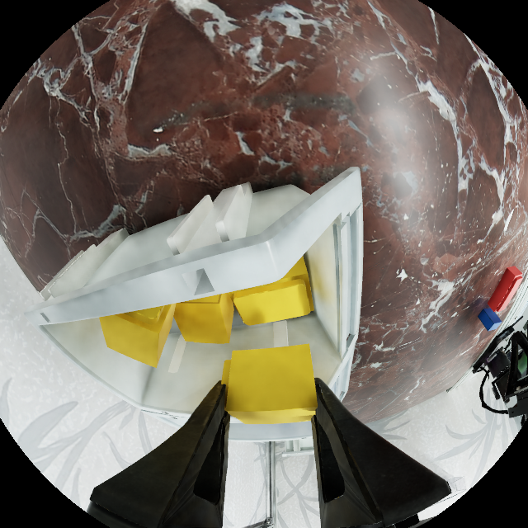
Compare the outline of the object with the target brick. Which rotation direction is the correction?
Counterclockwise

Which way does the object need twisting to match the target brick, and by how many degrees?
Counterclockwise, 5.4°

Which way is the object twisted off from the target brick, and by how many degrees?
Clockwise, 5.4°

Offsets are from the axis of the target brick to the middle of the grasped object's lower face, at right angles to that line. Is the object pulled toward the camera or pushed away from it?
pushed

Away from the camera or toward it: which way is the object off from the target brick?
away

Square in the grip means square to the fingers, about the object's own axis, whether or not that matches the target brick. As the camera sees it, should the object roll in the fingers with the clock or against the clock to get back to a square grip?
with the clock

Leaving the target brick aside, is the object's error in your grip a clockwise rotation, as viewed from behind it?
No
